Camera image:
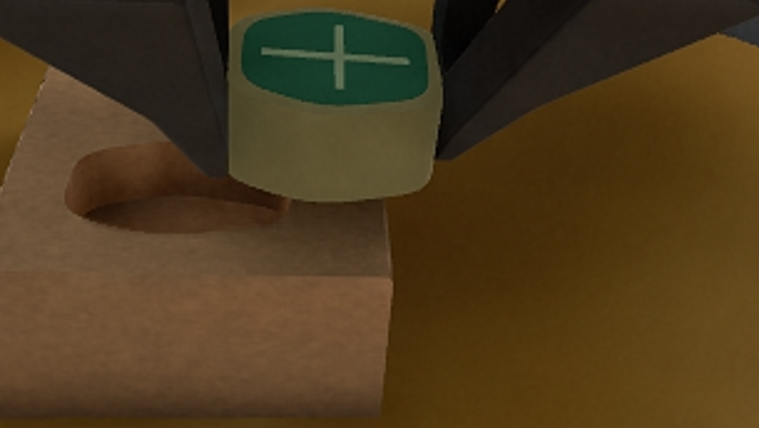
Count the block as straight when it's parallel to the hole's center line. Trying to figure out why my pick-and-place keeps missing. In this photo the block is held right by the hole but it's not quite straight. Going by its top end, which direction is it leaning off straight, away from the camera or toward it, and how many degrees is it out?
Toward the camera, 11.7°
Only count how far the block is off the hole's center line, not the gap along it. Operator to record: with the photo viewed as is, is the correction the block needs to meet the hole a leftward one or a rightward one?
Leftward
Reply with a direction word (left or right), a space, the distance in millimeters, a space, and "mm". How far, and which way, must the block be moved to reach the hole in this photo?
left 21 mm
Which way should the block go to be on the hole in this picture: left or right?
left
